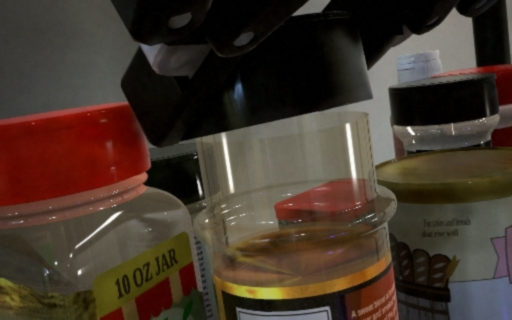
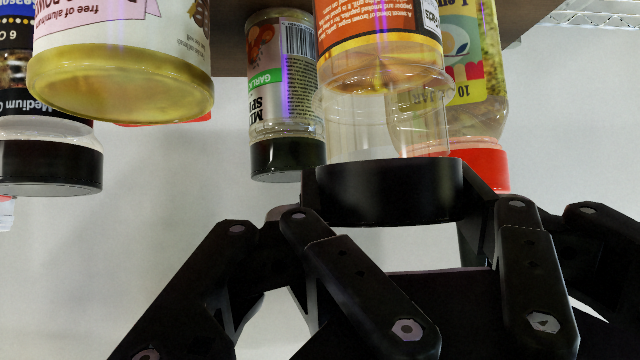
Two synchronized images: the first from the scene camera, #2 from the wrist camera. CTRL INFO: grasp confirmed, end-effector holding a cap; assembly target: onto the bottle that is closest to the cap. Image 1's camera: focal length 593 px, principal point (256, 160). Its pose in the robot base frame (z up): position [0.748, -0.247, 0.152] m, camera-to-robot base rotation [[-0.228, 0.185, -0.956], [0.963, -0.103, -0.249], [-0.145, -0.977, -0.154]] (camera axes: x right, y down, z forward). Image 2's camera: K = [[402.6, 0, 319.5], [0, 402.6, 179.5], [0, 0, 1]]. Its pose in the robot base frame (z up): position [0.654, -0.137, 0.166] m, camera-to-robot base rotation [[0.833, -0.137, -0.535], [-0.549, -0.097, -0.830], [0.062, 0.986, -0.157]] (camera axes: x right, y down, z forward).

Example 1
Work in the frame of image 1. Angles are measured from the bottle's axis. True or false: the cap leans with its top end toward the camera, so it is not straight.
False

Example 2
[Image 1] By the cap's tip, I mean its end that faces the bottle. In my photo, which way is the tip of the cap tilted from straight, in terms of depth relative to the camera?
Toward the camera

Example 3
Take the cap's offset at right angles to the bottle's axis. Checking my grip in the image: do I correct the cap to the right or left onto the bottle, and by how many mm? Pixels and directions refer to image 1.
Right, 2.5 mm

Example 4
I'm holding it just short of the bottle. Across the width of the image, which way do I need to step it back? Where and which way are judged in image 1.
To the right.

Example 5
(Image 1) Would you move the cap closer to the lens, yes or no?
Yes

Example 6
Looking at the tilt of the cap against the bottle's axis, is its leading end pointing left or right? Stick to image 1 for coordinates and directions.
Right

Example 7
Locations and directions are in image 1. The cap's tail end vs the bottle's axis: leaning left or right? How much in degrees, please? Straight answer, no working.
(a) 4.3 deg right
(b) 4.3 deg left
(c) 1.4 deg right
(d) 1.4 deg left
b
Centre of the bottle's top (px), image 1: (291, 199)
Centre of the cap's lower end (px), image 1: (271, 121)
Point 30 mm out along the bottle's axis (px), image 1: (276, 90)
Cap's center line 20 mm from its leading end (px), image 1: (255, 48)
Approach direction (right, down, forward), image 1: [0.15, 0.98, 0.15]
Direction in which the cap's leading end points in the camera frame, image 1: [0.22, 0.97, 0.06]
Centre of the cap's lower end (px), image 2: (386, 164)
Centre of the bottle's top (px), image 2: (382, 108)
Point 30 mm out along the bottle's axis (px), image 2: (389, 183)
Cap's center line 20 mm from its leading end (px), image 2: (389, 215)
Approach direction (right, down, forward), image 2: [-0.06, -0.99, 0.16]
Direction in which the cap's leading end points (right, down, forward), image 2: [-0.05, -1.00, 0.04]
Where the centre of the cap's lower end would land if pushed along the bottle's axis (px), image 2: (381, 110)
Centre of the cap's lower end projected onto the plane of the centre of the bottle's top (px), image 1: (282, 199)
